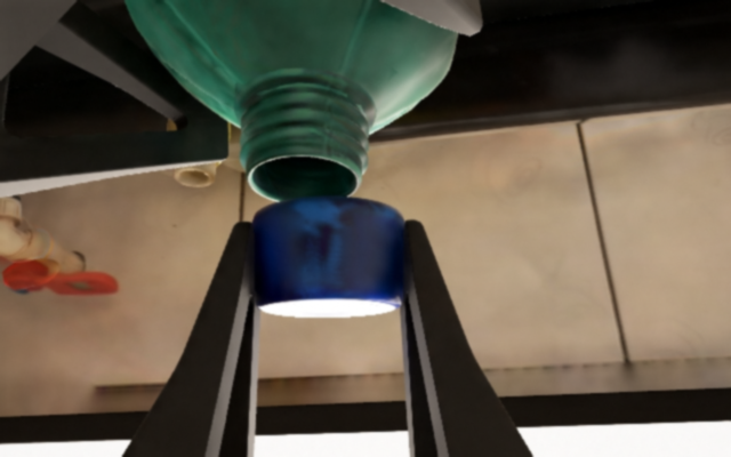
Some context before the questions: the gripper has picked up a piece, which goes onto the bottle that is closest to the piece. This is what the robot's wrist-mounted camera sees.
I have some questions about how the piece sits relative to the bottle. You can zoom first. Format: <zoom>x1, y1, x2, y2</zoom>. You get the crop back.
<zoom>150, 50, 470, 370</zoom>
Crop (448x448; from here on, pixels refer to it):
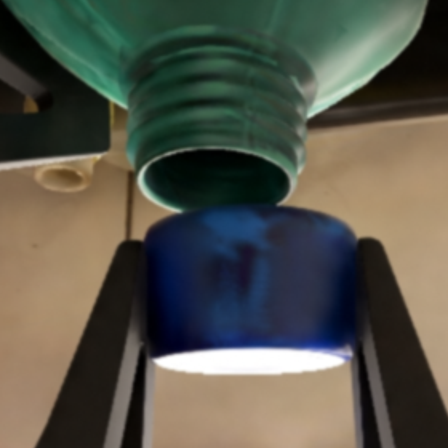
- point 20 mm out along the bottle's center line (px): [213, 298]
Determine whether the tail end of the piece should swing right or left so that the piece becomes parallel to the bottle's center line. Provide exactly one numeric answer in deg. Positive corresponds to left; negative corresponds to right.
0.5
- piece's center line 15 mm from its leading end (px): [251, 329]
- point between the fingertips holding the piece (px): [252, 250]
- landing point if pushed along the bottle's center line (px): [252, 184]
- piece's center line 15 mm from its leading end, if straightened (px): [251, 327]
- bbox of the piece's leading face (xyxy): [143, 202, 357, 265]
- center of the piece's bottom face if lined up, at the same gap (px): [215, 239]
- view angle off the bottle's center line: 63.4 degrees
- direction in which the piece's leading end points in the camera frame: [-0.02, -0.96, 0.28]
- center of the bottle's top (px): [216, 185]
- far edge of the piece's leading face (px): [249, 266]
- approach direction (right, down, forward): [-0.02, -0.93, 0.37]
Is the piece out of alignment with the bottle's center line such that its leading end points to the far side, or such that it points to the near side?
near side
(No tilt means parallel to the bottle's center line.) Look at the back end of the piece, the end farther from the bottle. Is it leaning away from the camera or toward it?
Away
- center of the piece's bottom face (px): [251, 238]
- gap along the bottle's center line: 9.9 mm
